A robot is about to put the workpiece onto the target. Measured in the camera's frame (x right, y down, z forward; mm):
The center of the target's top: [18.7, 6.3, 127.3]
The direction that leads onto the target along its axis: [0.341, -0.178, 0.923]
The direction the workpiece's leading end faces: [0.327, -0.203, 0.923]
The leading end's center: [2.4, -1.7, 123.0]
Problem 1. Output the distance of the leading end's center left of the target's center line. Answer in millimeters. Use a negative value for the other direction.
14.5

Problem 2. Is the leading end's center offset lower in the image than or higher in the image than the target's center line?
Higher

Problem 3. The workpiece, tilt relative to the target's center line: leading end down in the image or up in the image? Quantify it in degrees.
Up, 1°

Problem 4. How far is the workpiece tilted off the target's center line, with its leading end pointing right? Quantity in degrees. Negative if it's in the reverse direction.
-1
